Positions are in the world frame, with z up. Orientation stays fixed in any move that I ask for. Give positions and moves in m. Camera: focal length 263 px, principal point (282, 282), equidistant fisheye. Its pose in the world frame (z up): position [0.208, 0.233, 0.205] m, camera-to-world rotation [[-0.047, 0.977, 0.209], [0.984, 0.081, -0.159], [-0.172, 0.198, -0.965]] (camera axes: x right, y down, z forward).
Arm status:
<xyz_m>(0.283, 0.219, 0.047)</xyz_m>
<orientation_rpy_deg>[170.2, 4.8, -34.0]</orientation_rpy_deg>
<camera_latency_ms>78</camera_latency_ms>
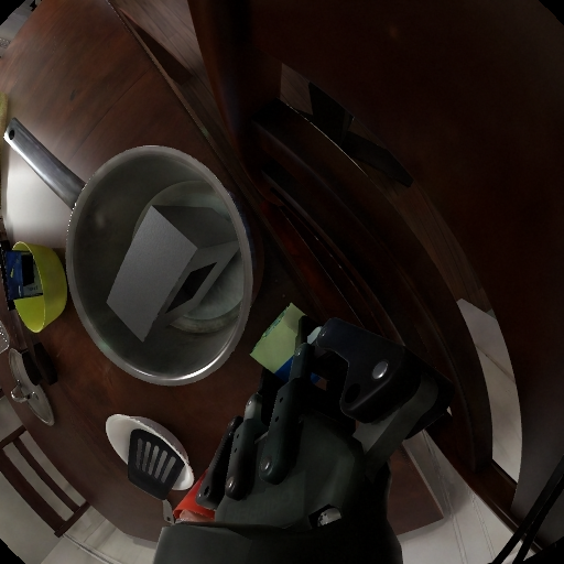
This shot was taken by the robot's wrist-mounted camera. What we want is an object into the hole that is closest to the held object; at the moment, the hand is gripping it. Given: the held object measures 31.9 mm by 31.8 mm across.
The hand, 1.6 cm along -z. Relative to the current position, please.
(0.000, 0.000, -0.016)
